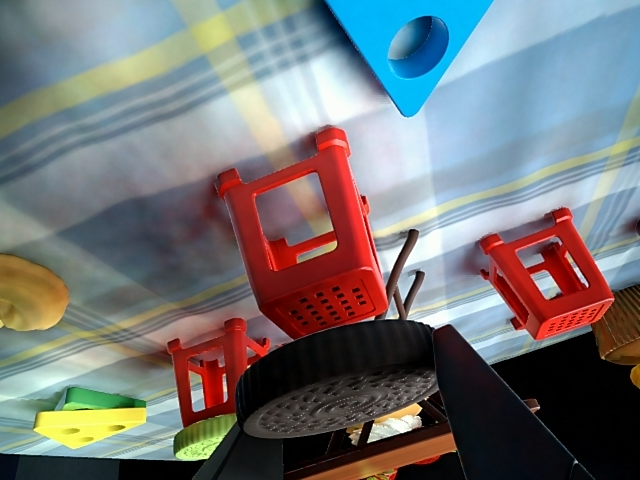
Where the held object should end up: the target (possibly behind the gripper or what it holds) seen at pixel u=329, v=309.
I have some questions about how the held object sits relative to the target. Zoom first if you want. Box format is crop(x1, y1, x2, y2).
crop(170, 160, 490, 480)
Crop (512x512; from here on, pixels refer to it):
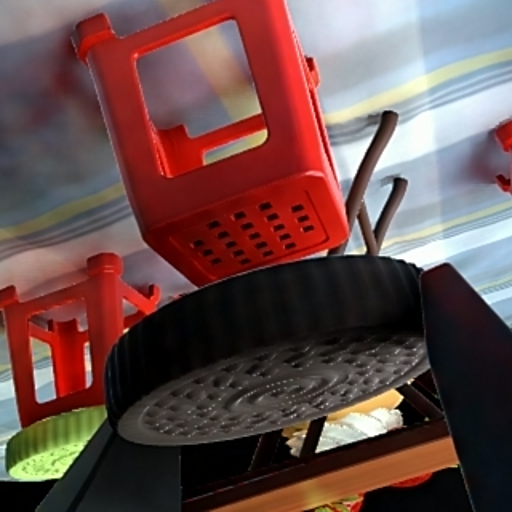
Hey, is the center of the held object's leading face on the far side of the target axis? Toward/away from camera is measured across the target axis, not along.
no
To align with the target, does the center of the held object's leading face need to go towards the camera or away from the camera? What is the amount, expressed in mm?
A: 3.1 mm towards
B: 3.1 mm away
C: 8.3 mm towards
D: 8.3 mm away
B
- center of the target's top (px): x=254, y=239
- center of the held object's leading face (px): x=271, y=330
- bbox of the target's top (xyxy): [130, 165, 355, 295]
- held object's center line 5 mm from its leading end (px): x=280, y=367
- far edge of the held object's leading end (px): x=282, y=372
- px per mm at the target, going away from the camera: 2.8
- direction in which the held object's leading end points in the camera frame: [-0.22, -0.78, 0.59]
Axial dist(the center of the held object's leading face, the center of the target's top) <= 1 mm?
no
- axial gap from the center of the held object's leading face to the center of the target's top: 15.2 mm
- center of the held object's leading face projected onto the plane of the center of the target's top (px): x=245, y=232
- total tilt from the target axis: 1°
